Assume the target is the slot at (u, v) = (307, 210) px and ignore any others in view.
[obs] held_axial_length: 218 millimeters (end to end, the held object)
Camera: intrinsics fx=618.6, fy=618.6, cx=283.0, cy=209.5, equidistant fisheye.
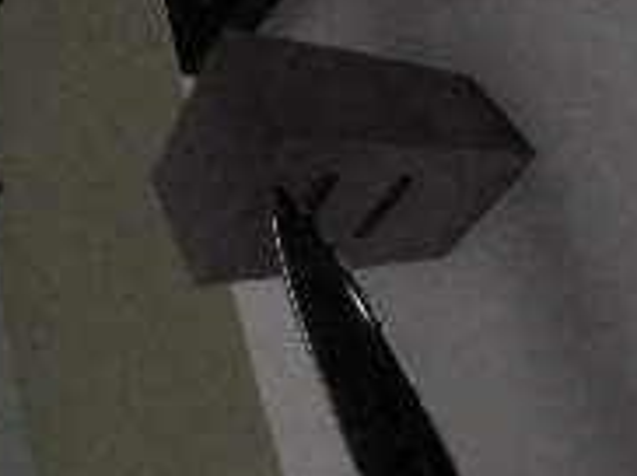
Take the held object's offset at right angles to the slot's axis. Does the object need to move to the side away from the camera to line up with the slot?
Yes
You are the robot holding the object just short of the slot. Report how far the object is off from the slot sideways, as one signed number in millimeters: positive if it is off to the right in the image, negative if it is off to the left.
-3.7 mm
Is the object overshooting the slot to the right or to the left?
left
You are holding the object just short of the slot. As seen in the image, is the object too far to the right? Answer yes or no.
No
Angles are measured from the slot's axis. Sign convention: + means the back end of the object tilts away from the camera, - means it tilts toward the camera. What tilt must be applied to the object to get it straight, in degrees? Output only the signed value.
+3.9
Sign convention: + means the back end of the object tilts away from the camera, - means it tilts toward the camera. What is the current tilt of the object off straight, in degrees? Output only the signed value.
-3.9
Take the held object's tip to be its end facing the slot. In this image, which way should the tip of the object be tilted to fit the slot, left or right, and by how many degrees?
Left, 2.7 degrees
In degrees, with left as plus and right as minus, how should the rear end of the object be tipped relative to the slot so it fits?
-2.7°
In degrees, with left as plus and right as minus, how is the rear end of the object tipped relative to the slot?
+2.7°
